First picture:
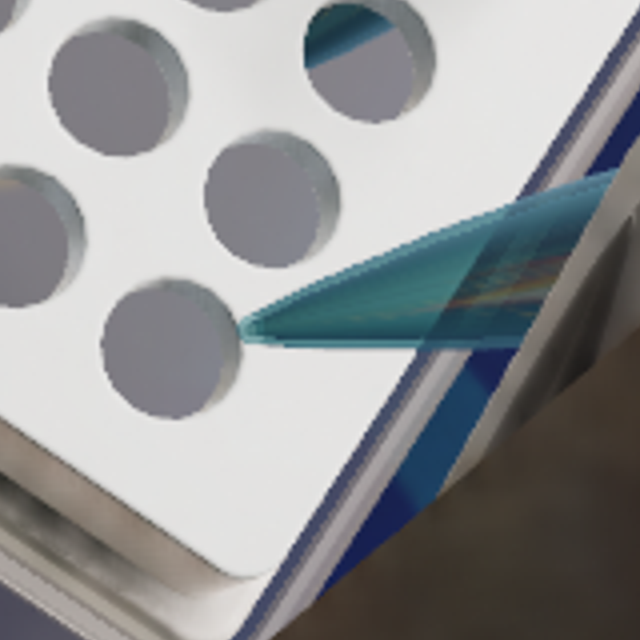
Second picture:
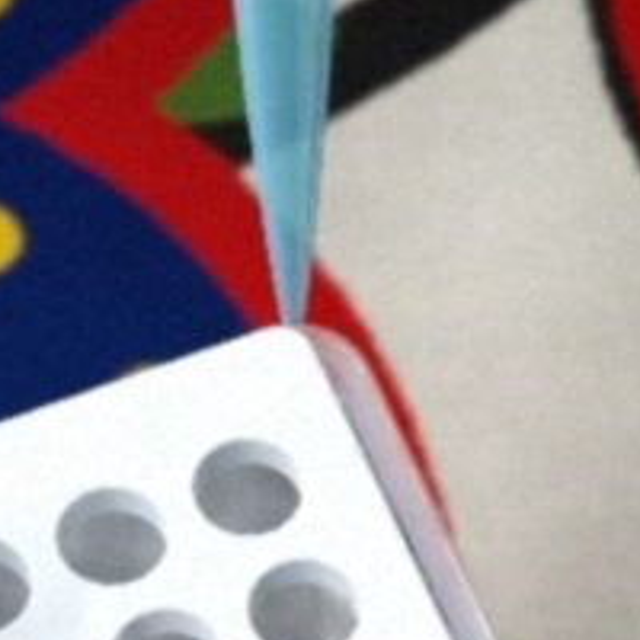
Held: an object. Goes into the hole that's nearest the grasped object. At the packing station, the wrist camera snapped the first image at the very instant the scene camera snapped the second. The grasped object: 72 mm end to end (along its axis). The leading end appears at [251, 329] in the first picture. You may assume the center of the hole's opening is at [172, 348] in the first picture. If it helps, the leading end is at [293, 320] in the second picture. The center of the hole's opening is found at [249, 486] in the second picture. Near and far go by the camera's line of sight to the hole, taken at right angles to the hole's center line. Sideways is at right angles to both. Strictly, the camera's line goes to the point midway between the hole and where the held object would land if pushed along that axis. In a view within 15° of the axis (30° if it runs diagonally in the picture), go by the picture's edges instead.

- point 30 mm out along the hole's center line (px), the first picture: [339, 260]
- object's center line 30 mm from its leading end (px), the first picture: [503, 279]
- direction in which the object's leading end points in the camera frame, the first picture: [-0.48, 0.09, 0.87]
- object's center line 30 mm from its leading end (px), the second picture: [285, 46]
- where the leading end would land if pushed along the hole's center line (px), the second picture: [292, 477]
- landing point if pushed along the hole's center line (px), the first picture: [133, 389]
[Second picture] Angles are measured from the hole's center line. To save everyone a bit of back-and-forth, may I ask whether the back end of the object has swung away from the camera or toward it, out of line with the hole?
Away
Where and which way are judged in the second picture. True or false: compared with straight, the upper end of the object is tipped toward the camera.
False
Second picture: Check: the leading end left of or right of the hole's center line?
right
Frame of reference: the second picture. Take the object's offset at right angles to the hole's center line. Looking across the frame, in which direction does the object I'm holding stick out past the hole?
To the right.
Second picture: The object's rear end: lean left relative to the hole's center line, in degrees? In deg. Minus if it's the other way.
1
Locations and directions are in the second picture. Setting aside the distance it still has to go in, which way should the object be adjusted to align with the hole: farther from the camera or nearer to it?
Nearer
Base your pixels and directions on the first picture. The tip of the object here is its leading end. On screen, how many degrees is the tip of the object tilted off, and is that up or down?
6°, up
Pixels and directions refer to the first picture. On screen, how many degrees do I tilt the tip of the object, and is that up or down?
6°, down
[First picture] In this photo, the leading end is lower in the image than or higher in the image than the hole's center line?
lower
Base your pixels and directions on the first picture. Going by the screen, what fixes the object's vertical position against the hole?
Bring it higher
